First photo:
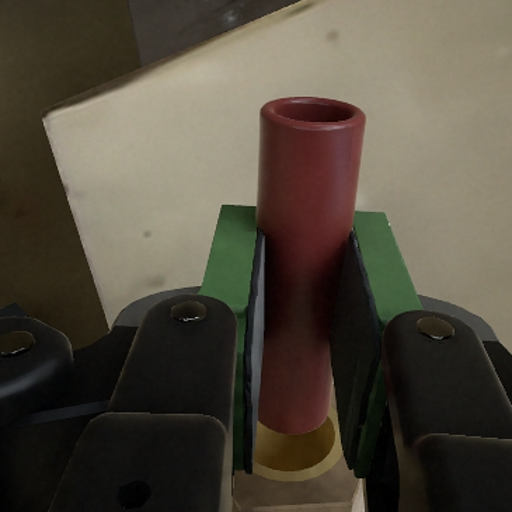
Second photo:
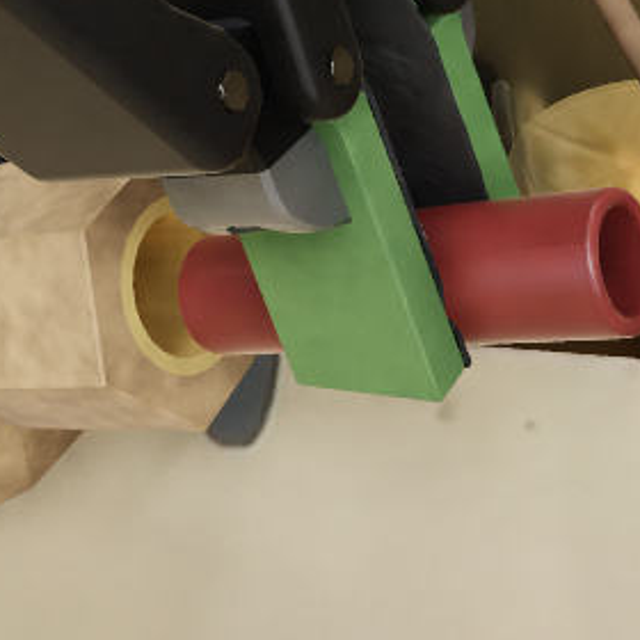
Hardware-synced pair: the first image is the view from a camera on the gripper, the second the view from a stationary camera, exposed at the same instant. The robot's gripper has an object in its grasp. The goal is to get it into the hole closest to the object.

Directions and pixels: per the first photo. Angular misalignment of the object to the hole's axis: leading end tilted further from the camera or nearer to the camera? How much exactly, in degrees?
1° further
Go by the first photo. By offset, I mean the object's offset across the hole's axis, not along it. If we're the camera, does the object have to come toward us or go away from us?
toward us
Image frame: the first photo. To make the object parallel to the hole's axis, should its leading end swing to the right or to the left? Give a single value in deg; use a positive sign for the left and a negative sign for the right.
0
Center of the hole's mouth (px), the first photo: [286, 430]
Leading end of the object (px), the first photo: [289, 405]
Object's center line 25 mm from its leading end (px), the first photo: [297, 312]
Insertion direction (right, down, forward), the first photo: [-0.05, 0.89, 0.46]
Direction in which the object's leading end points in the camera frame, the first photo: [-0.05, 0.88, 0.47]
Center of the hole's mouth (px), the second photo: [185, 283]
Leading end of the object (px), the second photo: [216, 293]
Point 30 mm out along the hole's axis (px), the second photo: [345, 271]
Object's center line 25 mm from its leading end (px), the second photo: [352, 282]
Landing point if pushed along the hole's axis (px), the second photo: [188, 295]
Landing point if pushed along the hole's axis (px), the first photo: [288, 424]
